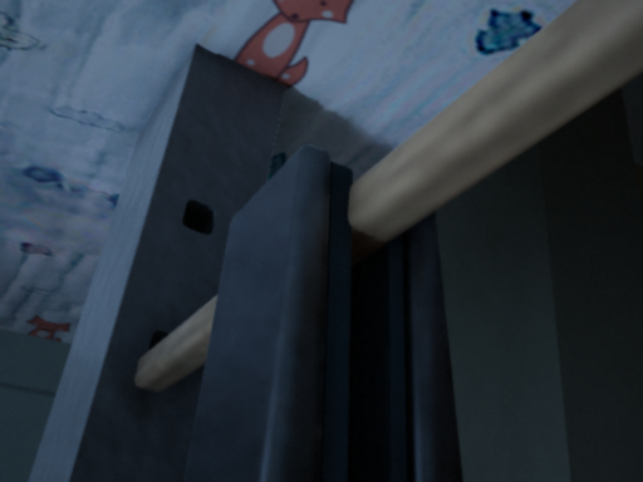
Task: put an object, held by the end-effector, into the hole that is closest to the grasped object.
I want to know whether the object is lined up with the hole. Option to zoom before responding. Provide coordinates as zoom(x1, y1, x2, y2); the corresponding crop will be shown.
zoom(50, 270, 230, 450)
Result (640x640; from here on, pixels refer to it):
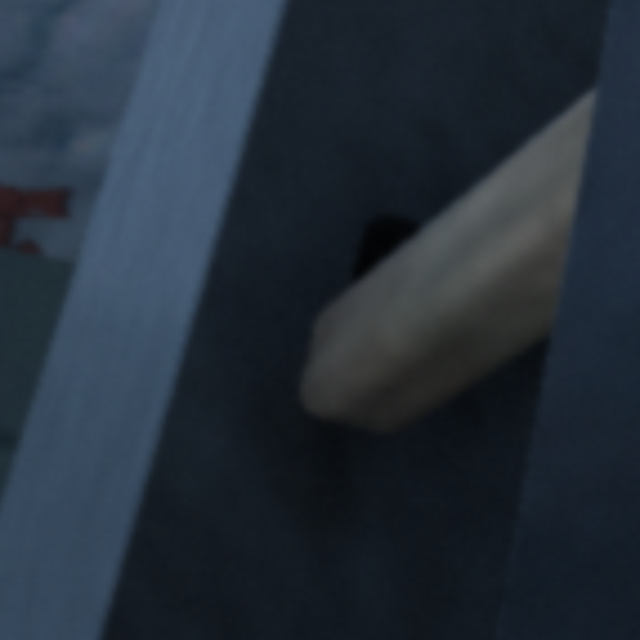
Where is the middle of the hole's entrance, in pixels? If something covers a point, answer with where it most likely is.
(415, 285)
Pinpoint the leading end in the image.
(353, 377)
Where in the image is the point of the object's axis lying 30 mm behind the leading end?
(538, 241)
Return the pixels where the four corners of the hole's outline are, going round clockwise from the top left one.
(370, 207), (488, 245), (460, 363), (338, 327)
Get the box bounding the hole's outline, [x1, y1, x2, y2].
[338, 207, 488, 363]
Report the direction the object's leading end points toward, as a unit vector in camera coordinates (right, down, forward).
[-0.50, 0.38, 0.78]
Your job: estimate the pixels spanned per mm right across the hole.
15.7
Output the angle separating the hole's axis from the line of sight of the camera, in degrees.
24°
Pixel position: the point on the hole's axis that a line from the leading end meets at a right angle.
(423, 279)
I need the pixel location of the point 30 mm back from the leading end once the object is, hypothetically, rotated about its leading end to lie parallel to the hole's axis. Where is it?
(542, 243)
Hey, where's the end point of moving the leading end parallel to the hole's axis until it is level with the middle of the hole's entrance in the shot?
(345, 383)
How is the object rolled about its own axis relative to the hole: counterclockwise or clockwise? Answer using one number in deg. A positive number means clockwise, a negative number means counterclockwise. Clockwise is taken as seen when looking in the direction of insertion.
-2
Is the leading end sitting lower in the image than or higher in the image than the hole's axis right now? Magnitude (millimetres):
Lower, 6.7 mm
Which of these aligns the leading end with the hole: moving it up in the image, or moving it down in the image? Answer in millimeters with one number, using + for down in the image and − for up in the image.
-6.7
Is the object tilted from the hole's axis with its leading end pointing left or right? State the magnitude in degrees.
0°
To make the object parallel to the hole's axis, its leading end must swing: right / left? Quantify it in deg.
0°
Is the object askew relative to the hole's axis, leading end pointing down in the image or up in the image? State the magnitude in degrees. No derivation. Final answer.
0°
